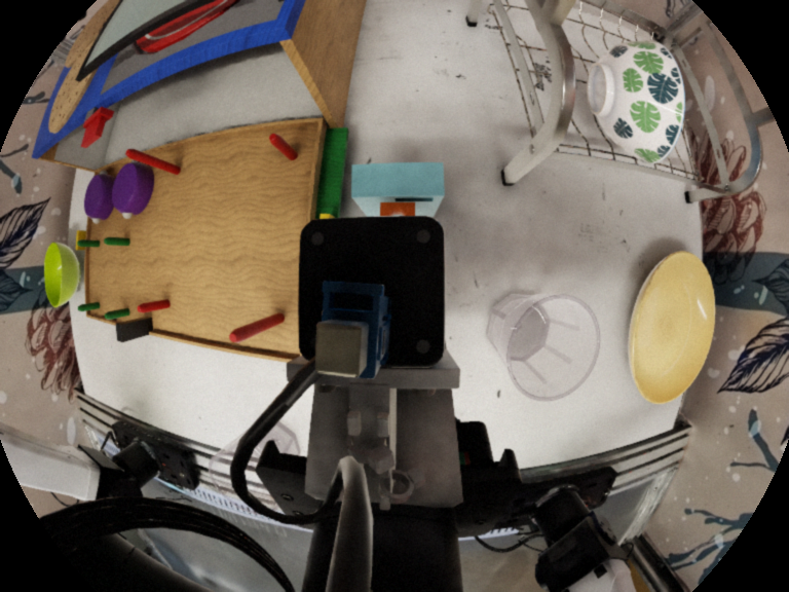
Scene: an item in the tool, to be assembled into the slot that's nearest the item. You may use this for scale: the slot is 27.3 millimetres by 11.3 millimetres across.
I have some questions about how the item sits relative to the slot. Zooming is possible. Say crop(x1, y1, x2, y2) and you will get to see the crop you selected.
crop(330, 130, 460, 260)
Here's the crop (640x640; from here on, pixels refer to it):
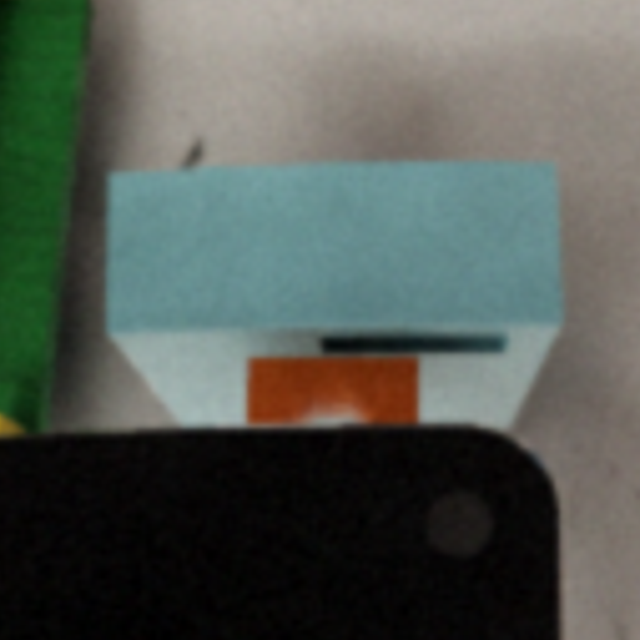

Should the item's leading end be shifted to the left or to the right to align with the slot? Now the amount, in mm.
Right, 12 mm

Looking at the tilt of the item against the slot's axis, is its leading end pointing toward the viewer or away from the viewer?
Away

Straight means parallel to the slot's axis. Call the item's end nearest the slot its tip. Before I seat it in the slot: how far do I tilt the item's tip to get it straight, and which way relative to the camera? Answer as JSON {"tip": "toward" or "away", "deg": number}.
{"tip": "toward", "deg": 6}

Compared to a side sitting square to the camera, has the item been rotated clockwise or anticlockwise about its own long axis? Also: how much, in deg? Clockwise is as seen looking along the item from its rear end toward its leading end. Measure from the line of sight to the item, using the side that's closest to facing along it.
Anticlockwise, 2 degrees
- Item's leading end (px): x=333, y=364
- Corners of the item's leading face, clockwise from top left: x=247, y=356, x=418, y=355, x=416, y=373, x=252, y=374

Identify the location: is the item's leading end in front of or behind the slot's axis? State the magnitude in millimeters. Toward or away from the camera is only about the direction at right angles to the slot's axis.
Unclear from this view: probably between 13 mm in front and 1 mm behind. I'd look again from closer, or from another side.
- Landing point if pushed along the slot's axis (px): x=333, y=341
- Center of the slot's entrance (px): x=414, y=344
